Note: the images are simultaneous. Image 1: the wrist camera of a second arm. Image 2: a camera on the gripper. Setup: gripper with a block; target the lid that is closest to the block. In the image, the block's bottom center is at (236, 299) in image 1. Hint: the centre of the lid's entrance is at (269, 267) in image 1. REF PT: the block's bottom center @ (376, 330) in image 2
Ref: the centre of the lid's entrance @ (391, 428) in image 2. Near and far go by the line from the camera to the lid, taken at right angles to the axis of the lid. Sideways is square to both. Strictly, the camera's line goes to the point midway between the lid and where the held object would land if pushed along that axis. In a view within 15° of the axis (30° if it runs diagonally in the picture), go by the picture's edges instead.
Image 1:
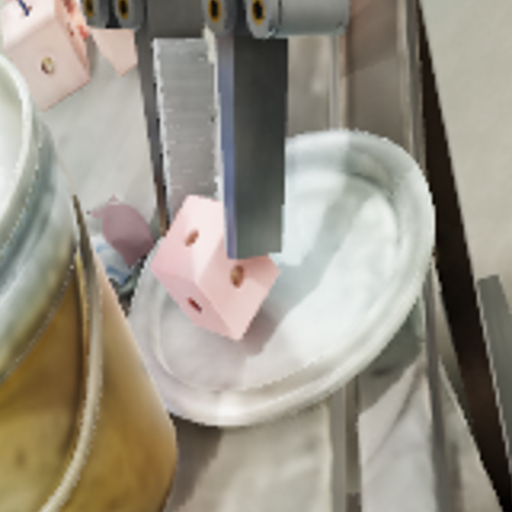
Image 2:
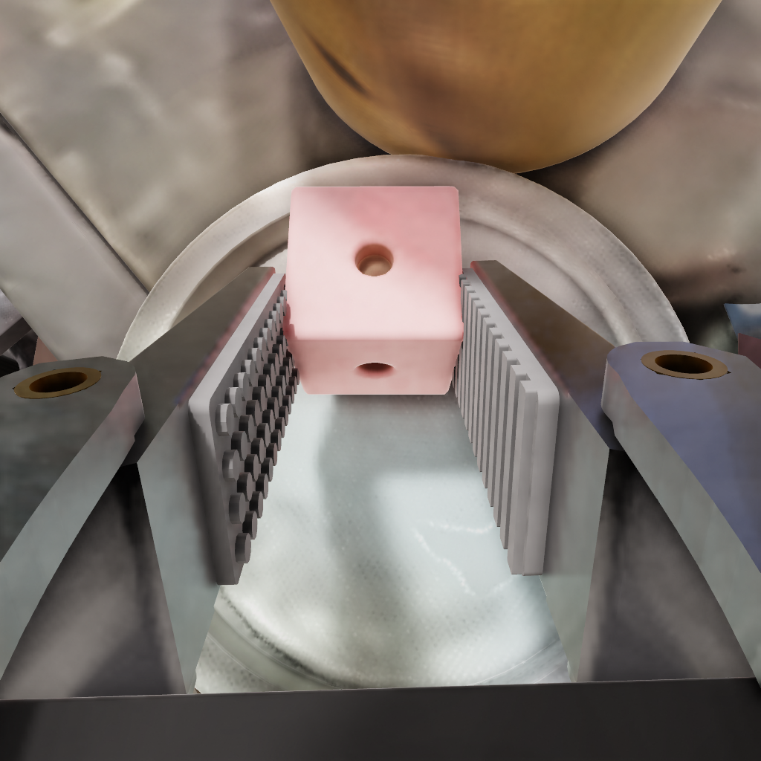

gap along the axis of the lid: 5.4 mm
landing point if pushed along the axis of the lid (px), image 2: (378, 337)
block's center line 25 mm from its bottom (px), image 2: (374, 270)
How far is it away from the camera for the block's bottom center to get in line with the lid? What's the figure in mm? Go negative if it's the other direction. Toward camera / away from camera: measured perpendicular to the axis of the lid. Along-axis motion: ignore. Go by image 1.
12.2
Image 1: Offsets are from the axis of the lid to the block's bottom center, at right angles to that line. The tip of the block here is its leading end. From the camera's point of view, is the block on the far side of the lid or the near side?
The near side
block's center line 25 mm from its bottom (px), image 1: (198, 247)
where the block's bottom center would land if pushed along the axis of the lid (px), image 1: (242, 311)
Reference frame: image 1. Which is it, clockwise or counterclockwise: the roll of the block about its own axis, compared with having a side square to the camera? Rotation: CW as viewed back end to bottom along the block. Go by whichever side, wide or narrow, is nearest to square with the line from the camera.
counterclockwise
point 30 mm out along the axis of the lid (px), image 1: (236, 193)
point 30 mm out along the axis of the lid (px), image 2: (379, 404)
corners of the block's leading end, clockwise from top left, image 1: (233, 257), (281, 271), (240, 342), (194, 325)
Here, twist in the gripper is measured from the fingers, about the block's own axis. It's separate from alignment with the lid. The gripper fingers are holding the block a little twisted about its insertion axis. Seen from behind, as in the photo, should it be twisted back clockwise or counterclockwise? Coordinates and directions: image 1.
Counterclockwise
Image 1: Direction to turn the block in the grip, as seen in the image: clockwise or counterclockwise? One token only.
counterclockwise
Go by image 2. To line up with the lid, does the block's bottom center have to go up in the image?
no
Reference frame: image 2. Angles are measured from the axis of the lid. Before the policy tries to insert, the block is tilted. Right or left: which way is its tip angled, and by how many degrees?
Left, 5 degrees
